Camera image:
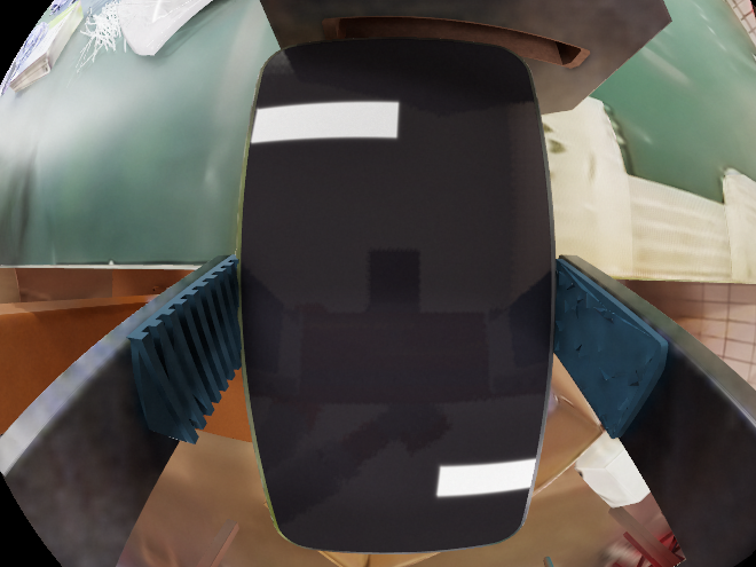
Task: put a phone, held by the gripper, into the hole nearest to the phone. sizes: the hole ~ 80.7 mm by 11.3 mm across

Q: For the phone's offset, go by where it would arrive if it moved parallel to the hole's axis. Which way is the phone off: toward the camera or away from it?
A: Toward the camera, 3.4 mm.

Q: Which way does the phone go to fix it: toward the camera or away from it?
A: Away from the camera, 3.4 mm.

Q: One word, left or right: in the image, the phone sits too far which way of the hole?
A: left
